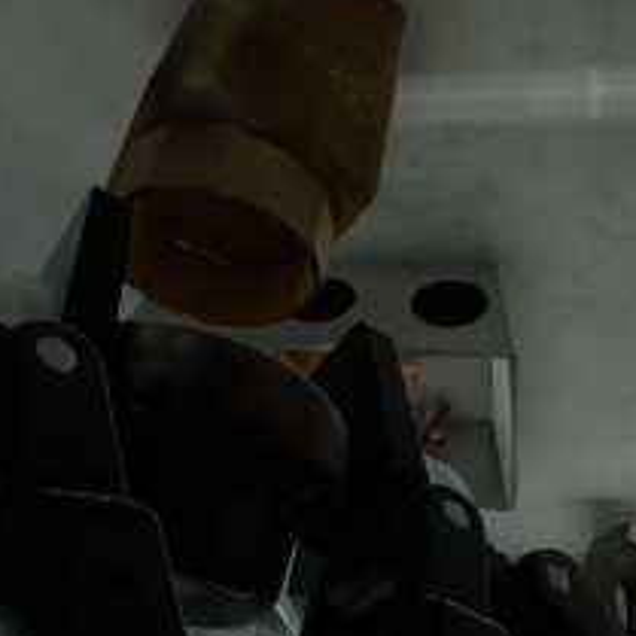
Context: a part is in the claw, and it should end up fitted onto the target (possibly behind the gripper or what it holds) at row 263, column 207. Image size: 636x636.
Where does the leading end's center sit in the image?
(199, 404)
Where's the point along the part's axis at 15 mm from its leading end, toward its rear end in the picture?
(174, 489)
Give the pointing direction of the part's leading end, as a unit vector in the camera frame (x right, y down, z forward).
[0.22, -0.61, 0.76]
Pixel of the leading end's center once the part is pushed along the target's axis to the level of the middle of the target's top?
(235, 277)
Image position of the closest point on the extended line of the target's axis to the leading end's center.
(168, 389)
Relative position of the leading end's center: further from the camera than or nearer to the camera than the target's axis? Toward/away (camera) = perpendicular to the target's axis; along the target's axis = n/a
further
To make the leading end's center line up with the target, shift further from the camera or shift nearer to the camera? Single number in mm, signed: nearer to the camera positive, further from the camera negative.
1.8
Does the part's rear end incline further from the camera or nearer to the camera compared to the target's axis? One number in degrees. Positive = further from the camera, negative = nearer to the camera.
-5
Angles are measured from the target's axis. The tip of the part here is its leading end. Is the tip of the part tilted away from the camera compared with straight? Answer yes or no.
yes
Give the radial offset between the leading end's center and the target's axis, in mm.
5.4
